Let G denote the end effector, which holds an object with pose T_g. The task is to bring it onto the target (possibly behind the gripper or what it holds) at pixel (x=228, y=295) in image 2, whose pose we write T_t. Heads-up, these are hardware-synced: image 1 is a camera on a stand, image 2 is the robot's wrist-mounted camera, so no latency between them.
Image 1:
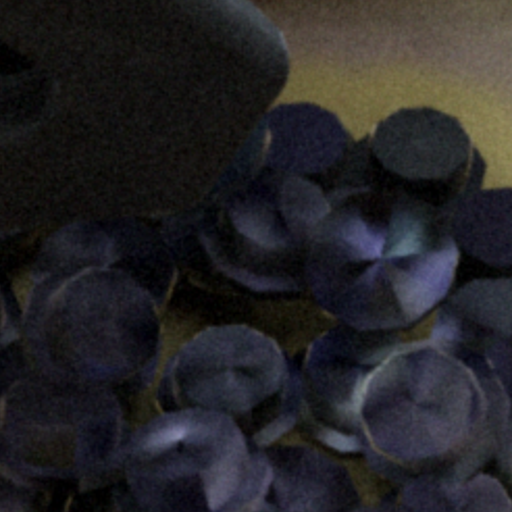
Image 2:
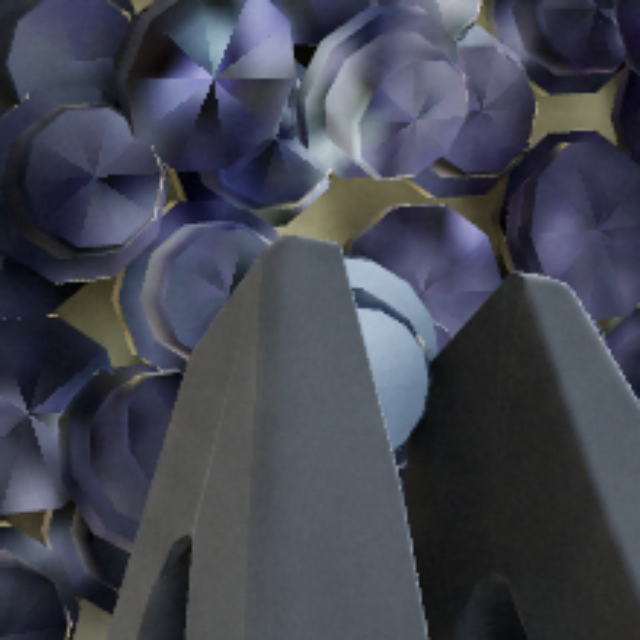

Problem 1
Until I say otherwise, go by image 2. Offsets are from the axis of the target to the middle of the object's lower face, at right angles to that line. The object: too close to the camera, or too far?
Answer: Too close
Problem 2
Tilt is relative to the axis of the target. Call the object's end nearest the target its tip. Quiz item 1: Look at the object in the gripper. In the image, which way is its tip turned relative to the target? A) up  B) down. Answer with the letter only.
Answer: A
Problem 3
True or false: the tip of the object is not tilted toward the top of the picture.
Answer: False
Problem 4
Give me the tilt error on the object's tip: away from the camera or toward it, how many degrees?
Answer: Away from the camera, 4.1°
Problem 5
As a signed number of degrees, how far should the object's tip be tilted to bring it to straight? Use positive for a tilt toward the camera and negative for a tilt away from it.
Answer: +4.1°
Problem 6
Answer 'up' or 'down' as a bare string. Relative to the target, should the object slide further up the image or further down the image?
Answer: up
